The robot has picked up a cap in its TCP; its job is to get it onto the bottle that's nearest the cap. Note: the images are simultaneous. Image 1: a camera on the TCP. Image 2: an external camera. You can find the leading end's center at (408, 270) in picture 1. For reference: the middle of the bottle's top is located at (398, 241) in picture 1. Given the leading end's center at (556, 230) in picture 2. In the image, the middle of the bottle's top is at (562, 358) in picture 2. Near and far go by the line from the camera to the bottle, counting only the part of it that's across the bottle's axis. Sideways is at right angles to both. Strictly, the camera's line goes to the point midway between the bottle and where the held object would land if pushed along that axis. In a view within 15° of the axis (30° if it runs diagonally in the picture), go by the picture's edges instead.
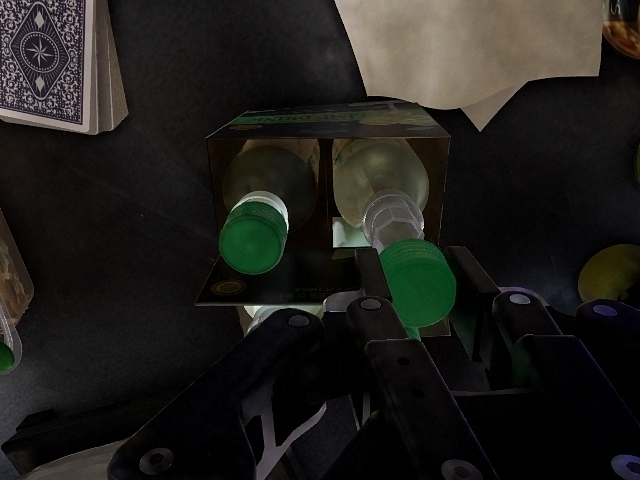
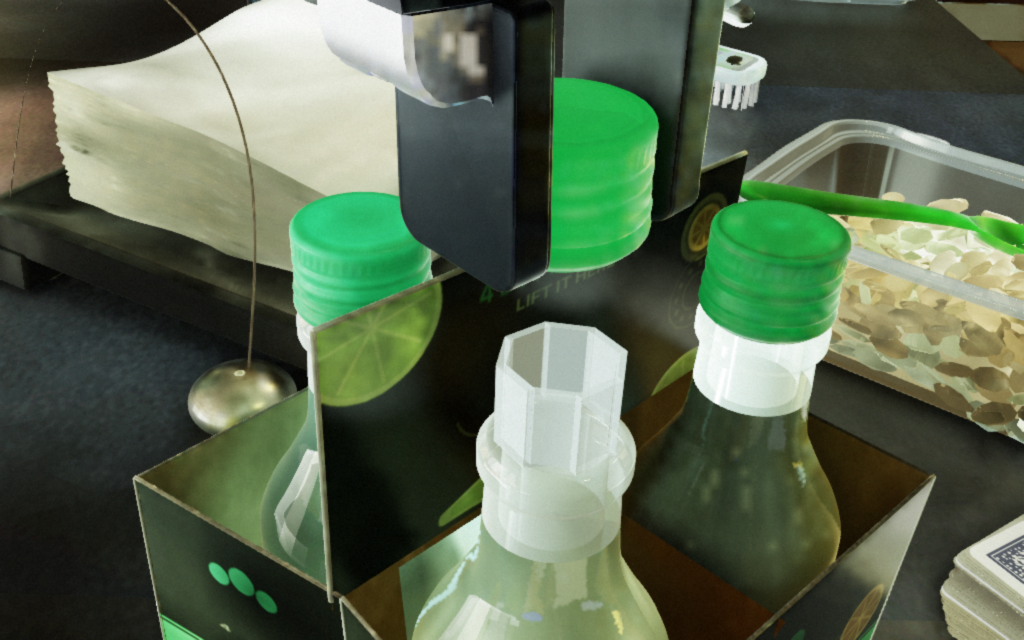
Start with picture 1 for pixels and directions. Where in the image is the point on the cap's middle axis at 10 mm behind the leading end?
(414, 283)
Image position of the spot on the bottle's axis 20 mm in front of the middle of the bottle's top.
(405, 264)
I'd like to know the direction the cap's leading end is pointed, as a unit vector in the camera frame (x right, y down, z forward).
[-0.01, -0.38, 0.92]
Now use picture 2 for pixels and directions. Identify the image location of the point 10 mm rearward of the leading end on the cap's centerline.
(560, 164)
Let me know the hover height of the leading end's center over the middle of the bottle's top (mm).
20.9
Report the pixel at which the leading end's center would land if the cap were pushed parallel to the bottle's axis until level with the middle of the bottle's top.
(549, 354)
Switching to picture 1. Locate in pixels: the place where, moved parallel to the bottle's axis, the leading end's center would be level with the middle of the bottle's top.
(400, 246)
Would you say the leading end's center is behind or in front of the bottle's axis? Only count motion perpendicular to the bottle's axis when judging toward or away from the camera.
behind
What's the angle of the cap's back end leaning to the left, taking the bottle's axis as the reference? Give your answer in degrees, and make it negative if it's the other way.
-1
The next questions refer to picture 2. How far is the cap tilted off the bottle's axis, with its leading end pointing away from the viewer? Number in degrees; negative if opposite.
+1
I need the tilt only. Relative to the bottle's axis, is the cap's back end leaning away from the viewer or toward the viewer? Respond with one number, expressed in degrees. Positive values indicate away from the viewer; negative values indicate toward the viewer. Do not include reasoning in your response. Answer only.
-1
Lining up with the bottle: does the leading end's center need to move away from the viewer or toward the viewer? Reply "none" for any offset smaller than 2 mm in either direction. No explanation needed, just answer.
none
